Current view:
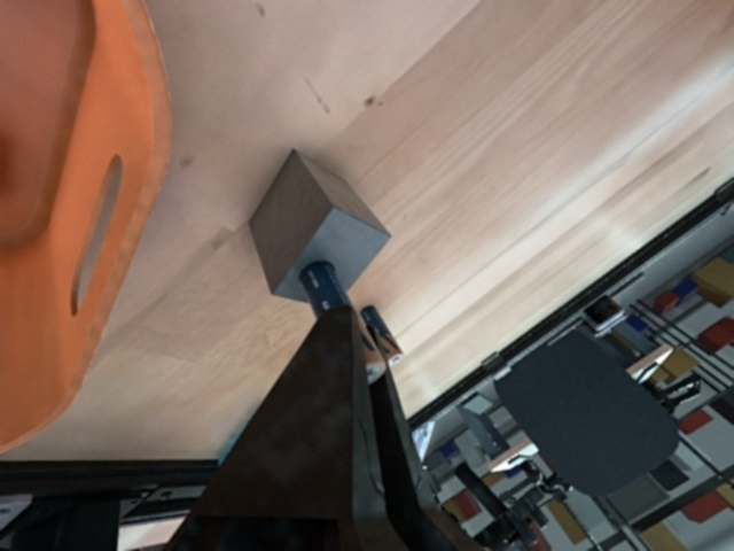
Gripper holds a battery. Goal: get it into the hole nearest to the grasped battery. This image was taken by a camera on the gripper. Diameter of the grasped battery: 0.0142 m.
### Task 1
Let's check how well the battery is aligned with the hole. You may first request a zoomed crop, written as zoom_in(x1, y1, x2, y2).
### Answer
zoom_in(260, 220, 380, 340)
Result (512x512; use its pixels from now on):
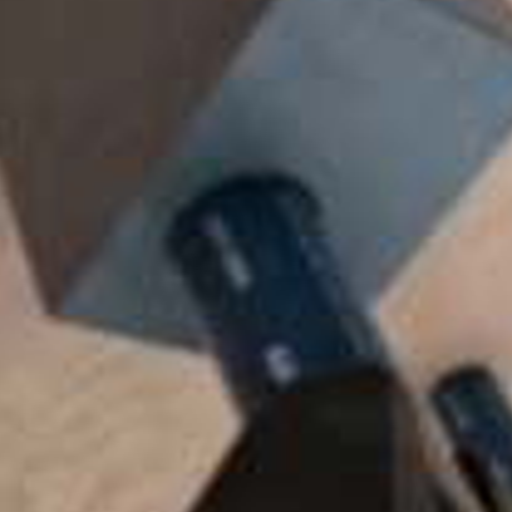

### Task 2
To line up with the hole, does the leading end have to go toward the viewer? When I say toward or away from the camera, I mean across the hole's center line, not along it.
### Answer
no

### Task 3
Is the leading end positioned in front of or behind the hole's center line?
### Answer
in front

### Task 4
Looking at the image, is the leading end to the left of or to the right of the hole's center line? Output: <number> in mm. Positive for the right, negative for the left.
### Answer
0.0
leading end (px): (239, 229)
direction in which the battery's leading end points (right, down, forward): [-0.41, -0.64, 0.64]

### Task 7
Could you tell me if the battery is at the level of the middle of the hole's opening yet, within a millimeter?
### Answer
yes
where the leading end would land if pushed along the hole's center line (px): (238, 225)
